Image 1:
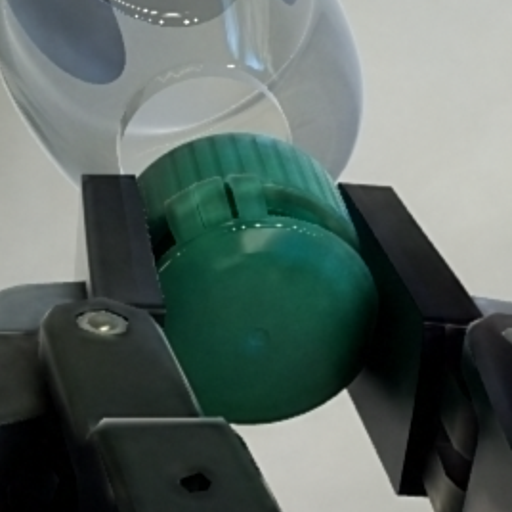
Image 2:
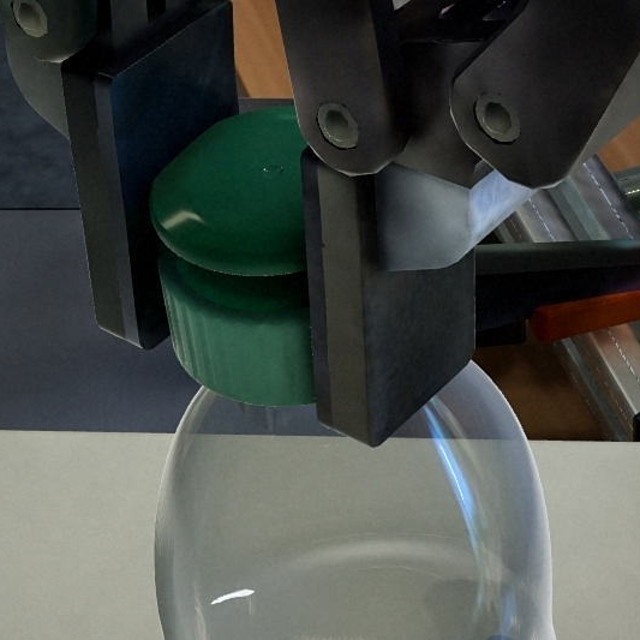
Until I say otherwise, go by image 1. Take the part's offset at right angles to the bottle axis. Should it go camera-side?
Yes.
